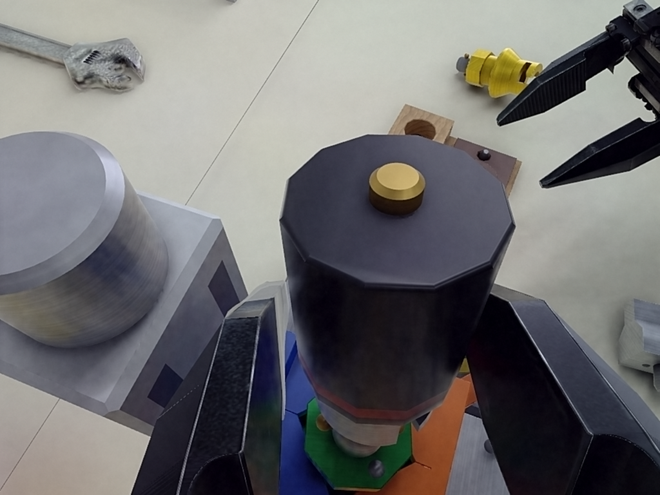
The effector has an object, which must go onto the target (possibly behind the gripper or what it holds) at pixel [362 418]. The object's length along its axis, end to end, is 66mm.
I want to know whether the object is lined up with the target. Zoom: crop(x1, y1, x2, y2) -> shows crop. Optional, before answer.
crop(260, 260, 490, 490)
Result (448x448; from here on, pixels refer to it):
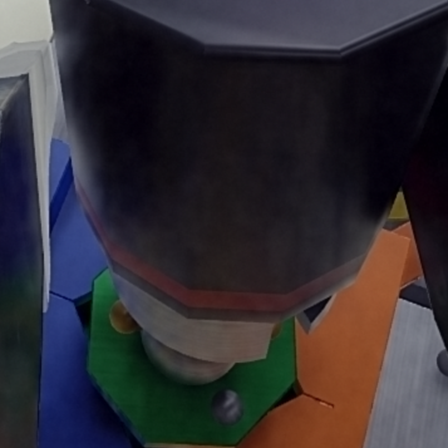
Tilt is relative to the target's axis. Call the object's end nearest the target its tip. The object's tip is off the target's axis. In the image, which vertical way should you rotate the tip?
Up
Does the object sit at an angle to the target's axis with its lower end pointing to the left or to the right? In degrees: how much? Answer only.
right, 1°
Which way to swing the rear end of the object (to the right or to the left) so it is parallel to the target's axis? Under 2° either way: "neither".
neither
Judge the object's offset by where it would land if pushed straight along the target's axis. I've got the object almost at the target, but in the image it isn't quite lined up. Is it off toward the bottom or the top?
top
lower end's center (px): [223, 242]
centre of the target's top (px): [199, 308]
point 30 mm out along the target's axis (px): [219, 257]
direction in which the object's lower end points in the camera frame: [0.02, 0.67, 0.74]
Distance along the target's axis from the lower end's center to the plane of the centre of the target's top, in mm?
Hard to tell from nearly end-on: probably 0 to 14 mm. A look from the side would help.
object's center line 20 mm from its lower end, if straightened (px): [239, 198]
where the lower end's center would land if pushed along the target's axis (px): [219, 254]
